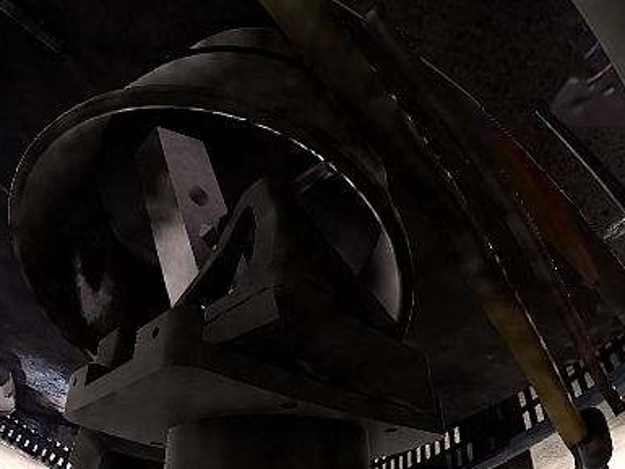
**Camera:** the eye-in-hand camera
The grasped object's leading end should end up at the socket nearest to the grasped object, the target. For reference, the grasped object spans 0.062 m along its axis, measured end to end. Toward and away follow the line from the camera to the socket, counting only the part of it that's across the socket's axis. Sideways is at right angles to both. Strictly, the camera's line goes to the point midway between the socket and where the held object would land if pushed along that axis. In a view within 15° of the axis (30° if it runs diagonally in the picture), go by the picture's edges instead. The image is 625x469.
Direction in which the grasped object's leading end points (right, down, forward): [-0.63, 0.39, 0.67]

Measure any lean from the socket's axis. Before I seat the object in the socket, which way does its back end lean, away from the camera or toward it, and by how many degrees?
Toward the camera, by 12 degrees.

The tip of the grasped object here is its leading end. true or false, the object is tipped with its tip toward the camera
false
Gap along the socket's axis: 4.7 mm
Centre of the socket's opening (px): (211, 236)
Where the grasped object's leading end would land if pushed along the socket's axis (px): (220, 234)

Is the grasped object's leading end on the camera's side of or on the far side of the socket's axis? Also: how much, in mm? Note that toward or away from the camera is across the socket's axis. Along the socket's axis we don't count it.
6.3 mm to the far side

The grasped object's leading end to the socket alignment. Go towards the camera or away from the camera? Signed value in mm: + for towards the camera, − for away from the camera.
6.3

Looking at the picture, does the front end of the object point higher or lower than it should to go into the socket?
higher

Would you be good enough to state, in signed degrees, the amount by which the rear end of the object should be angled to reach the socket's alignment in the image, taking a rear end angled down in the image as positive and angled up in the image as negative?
-7°
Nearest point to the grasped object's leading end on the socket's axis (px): (218, 231)
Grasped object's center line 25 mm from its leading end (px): (263, 206)
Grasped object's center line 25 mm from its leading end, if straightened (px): (264, 196)
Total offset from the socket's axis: 6.5 mm
